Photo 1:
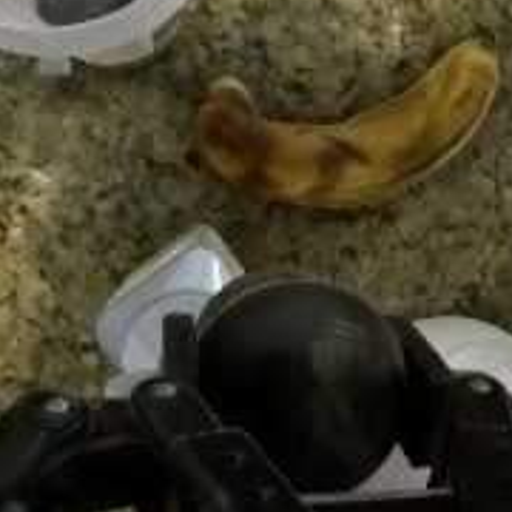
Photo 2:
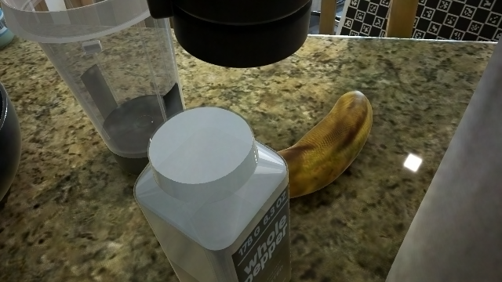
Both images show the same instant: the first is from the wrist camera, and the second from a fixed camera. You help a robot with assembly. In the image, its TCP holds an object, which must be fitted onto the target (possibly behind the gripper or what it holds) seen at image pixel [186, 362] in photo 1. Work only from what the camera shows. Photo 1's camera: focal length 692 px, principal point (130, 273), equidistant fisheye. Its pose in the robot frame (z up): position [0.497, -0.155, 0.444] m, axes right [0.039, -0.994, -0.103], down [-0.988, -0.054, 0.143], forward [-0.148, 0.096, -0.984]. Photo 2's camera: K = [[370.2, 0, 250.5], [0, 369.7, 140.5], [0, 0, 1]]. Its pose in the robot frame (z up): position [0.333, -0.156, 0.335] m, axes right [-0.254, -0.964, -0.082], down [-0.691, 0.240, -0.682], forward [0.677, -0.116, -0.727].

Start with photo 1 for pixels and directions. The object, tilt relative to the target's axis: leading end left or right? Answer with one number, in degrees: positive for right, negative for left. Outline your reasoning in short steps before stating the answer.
Leading end at (276, 354)
30 mm back along its center line: (298, 398)
If it were straight, that would be at (290, 388)
The difference has a component of 9.4 px right
At about 4.41 px/mm, that's 9.4 / 4.41 = 2.1 mm
Its back end leans asin(2.1 / 30) = 4° that way, so its leading end points left
Answer: -4
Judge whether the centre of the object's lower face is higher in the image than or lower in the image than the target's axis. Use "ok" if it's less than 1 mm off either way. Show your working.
Leading end at (276, 354), target at (186, 362)
Gap along the axis ≈ 36.9 mm
Pushed straight on, it lands at (264, 324)
Its miss has a component of 39.1 px up in the image
Scale that way ≈ 3.06 px/mm
Offset = 39.1 / 3.06 = 12.8 mm
Answer: Higher
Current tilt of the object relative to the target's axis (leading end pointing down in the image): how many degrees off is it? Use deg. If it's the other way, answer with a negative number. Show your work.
Leading end at (276, 354)
30 mm back along its center line: (298, 398)
If it were straight, that would be at (290, 388)
The difference has a component of 10.2 px down in the image
At about 4.26 px/mm, that's 10.2 / 4.26 = 2.4 mm
Its back end leans asin(2.4 / 30) = 5° that way, so its leading end points up in the image
Answer: -5
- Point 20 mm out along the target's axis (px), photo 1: (184, 380)
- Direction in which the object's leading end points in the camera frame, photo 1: [0.03, -0.22, 0.97]
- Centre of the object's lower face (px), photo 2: (241, 26)
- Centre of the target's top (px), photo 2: (200, 140)
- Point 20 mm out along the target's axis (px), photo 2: (189, 102)
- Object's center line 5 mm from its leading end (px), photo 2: (241, 13)
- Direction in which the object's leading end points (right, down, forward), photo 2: [-0.01, 0.64, 0.77]
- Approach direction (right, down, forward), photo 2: [0.08, 0.68, 0.73]
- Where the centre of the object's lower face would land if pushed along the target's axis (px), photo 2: (250, 104)
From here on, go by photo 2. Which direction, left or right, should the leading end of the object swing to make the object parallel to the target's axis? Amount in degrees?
Right, 5°
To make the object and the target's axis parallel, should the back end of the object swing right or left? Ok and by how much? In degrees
Left, 5°
